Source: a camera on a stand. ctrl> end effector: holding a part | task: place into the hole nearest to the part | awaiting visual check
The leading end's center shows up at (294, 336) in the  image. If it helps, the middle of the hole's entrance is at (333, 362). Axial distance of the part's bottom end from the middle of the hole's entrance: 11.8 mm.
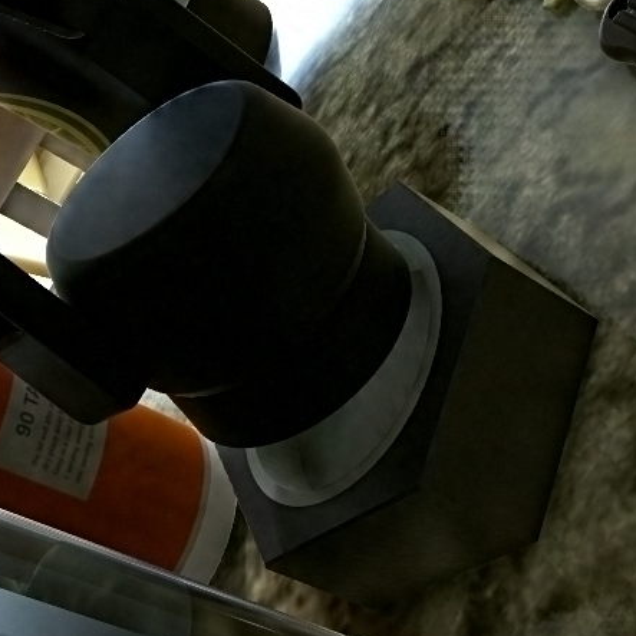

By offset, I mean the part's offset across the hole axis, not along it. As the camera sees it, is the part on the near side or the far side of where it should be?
the near side
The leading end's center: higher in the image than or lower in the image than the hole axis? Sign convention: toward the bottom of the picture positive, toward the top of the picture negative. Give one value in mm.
-1
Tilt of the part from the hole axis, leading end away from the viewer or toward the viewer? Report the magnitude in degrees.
7° away
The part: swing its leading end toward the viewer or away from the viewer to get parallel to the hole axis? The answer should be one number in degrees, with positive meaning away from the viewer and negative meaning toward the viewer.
-7
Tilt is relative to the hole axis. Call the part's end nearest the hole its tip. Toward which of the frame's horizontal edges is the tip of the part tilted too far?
Toward the bottom edge
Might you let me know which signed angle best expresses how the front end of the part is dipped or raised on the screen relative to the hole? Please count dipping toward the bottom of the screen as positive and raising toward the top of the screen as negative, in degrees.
+17°
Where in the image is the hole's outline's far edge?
(276, 333)
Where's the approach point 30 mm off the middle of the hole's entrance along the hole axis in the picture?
(201, 295)
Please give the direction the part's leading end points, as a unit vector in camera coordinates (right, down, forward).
[0.60, 0.65, 0.46]
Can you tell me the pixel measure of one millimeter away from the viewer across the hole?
2.9
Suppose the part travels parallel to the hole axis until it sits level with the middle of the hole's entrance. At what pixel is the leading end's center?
(344, 362)
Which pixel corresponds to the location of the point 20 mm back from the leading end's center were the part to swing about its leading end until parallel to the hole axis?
(202, 289)
